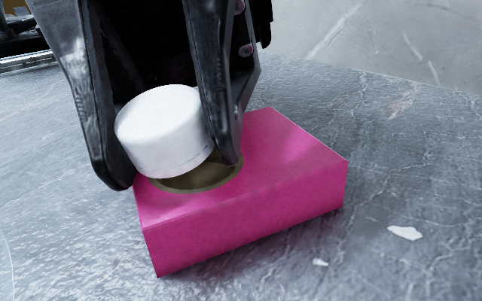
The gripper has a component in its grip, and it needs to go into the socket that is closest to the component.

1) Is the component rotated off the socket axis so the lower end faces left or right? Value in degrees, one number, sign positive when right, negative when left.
10

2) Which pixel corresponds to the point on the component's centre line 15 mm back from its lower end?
[158, 112]

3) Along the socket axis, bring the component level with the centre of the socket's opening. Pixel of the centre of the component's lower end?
[180, 170]

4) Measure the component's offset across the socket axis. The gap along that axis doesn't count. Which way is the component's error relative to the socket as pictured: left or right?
Left

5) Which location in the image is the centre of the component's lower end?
[175, 146]

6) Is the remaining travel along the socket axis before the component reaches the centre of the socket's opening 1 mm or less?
No

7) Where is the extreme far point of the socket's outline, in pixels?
[191, 143]

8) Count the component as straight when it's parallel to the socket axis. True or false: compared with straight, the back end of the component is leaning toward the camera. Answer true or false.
true

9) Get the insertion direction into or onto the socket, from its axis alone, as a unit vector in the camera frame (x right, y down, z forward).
[0.07, 0.85, 0.52]

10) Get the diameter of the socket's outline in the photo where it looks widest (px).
85 px

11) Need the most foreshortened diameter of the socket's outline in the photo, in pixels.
46 px

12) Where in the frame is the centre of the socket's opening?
[195, 163]

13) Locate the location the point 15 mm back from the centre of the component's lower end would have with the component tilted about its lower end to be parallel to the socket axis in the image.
[166, 106]

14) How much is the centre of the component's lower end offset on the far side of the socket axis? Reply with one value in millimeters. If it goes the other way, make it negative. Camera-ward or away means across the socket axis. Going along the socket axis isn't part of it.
-2.9

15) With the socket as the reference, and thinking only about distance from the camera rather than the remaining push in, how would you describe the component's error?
Closer to the camera than the target
